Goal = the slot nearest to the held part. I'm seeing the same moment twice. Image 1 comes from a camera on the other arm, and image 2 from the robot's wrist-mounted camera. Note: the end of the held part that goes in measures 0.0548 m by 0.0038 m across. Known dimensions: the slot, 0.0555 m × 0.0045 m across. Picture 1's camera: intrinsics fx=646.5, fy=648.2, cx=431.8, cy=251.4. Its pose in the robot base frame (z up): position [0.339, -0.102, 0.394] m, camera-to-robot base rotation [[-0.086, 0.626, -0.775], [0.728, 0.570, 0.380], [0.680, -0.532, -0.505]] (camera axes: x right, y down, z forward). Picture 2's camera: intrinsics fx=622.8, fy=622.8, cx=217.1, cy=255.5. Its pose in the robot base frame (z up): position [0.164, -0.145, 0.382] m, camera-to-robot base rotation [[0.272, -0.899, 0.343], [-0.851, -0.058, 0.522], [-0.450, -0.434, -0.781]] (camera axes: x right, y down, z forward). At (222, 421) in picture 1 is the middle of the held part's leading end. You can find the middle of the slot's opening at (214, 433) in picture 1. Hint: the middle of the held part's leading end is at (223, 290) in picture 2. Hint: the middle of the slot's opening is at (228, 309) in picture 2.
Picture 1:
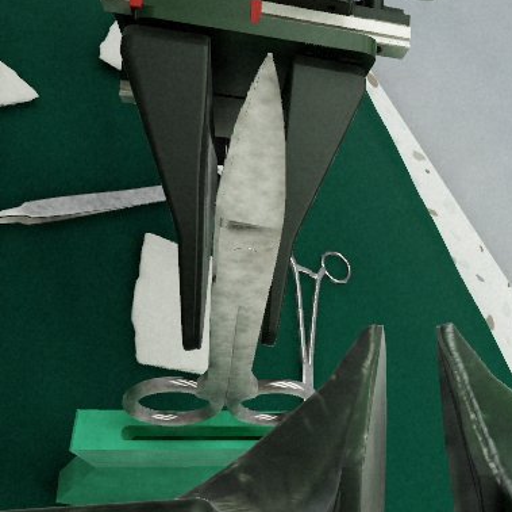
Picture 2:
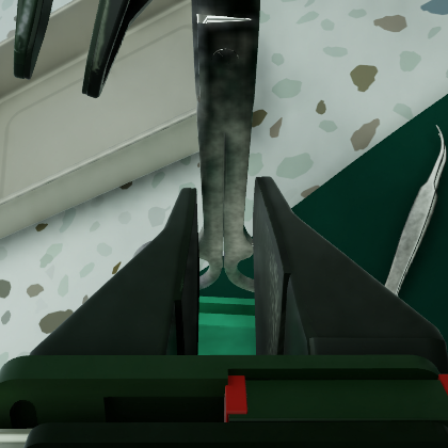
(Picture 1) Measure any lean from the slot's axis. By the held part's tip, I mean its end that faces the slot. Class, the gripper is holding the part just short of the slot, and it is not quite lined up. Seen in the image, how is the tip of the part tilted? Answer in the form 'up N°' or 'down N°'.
down 11°
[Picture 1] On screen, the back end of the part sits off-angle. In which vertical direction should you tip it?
Down
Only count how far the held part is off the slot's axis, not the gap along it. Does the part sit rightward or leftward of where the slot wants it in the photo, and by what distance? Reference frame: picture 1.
Rightward, 2.5 mm
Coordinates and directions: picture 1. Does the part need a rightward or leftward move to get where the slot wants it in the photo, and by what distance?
Leftward, 2.5 mm
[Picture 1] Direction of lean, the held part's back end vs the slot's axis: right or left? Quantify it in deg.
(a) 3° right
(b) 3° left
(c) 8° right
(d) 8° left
a
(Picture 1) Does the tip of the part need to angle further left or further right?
Further right
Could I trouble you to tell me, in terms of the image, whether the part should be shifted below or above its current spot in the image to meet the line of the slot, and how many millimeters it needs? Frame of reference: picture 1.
Below, 1.7 mm
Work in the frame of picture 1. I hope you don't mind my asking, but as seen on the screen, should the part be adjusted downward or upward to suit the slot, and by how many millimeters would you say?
Downward, 1.7 mm
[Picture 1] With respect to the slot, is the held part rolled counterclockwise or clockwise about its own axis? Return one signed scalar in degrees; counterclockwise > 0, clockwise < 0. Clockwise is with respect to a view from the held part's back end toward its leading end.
1
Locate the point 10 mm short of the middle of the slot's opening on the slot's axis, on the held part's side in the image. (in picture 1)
(213, 427)
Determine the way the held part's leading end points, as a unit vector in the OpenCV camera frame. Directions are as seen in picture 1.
[-0.30, 0.58, 0.76]
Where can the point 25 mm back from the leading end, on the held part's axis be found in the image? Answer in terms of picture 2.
(223, 246)
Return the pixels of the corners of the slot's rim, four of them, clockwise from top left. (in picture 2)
(146, 299), (311, 308), (312, 318), (144, 310)
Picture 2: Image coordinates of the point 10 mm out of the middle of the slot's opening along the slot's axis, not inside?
(231, 289)
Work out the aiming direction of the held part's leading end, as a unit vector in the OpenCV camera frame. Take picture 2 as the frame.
[0.01, 0.55, 0.84]
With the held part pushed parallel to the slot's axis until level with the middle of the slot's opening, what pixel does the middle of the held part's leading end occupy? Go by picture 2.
(221, 312)
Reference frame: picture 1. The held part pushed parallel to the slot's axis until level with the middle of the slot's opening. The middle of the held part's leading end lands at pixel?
(223, 428)
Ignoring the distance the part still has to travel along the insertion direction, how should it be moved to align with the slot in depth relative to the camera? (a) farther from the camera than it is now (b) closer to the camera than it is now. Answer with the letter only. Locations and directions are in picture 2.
a
